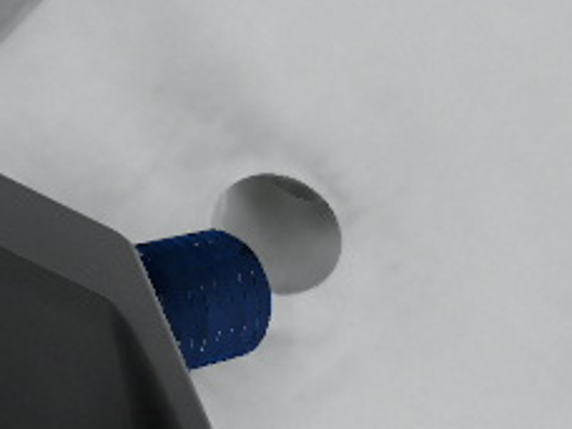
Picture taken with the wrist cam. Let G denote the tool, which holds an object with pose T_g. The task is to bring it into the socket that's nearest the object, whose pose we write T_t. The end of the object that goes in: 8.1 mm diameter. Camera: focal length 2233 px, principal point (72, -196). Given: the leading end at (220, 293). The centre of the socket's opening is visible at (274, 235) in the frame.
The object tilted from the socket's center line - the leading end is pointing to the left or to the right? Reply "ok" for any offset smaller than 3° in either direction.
right
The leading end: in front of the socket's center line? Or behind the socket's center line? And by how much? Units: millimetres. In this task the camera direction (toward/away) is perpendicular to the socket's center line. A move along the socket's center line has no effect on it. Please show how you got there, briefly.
Leading end at (220, 293), socket at (274, 235)
Gap along the axis ≈ 11.1 mm
Pushed straight in, it lands at (258, 211)
Its miss has a component of 14.6 px toward the viewer
Scale that way ≈ 12.83 px/mm
Offset = 14.6 / 12.83 = 1.1 mm
So: in front, 1.1 mm
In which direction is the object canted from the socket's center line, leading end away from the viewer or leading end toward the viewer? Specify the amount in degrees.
away, 7°
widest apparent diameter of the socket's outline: 134 px
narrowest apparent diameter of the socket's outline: 114 px
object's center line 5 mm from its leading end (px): (171, 305)
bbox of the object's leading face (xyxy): [170, 229, 273, 358]
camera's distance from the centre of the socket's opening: 15.4 cm
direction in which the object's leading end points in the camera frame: [0.66, 0.02, 0.75]
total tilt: 30°
